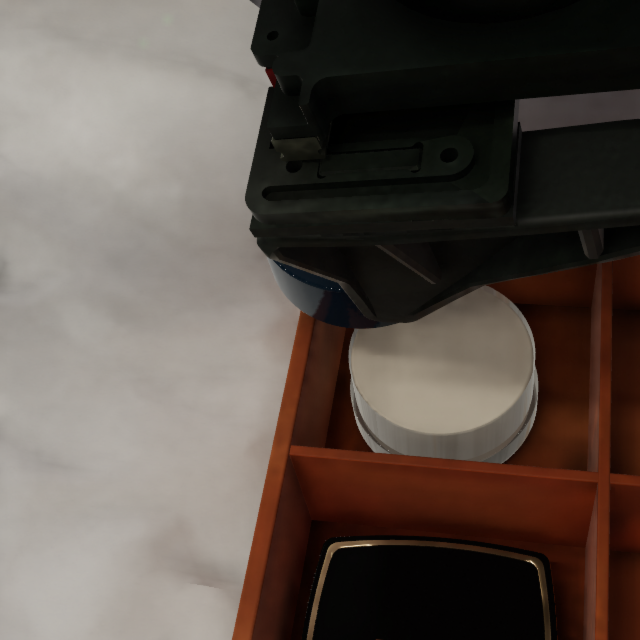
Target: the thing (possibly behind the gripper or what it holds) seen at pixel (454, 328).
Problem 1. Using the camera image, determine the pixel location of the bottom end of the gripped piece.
[368, 240]
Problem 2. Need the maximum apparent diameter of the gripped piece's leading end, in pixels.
203
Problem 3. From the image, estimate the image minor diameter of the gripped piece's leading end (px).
167
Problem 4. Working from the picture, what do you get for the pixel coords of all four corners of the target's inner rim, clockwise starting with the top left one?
[336, 211], [604, 222], [599, 472], [289, 445]
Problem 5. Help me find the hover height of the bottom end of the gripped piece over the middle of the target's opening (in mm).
12.8
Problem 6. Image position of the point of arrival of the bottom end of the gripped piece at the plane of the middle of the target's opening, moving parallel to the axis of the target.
[373, 267]
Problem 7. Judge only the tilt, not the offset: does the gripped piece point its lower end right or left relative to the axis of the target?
Right
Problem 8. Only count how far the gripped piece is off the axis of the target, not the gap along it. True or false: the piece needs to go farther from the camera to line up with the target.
False
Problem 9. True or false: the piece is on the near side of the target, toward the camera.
False
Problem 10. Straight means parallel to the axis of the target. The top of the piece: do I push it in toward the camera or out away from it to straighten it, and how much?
Out away from the camera, 4 degrees
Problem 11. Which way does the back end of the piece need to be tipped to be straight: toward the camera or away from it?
The back end needs to be tipped away from the camera.
